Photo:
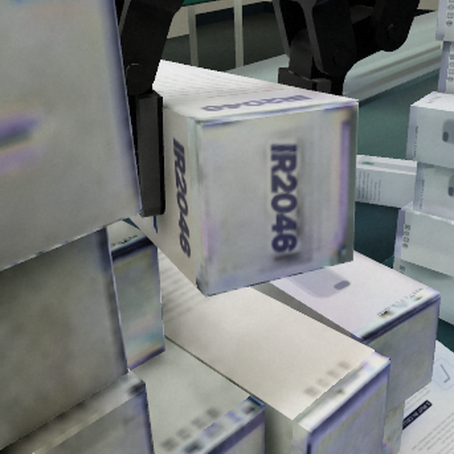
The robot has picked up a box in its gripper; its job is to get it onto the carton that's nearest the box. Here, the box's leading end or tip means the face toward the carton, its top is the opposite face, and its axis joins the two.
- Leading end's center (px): (175, 197)
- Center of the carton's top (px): (184, 295)
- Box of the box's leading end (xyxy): [73, 147, 355, 298]
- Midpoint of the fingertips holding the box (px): (223, 180)
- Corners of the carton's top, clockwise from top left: (37, 250), (115, 218), (393, 357), (309, 432)
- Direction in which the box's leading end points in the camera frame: [0.05, 0.95, 0.32]
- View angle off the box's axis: 72°
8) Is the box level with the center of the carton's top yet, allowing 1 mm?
No
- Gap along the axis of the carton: 45.2 mm
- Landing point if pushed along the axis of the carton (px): (183, 291)
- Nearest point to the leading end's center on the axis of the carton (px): (176, 199)
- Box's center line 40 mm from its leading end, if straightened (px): (167, 99)
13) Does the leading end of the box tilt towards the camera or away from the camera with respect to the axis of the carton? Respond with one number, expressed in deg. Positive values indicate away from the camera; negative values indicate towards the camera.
-6
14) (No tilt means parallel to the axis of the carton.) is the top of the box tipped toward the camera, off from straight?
no
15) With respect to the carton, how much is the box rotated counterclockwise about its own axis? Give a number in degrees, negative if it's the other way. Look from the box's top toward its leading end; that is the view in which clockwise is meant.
-19
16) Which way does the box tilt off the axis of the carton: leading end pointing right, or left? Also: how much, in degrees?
Left, 1°
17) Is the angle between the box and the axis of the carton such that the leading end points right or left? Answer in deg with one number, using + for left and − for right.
1
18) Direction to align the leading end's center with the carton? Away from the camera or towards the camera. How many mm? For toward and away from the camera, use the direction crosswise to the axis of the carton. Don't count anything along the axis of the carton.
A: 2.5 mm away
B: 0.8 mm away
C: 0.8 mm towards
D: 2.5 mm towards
D
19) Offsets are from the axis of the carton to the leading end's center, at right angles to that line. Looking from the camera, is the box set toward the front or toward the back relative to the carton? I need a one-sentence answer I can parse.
It is set toward the back.
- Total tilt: 6°
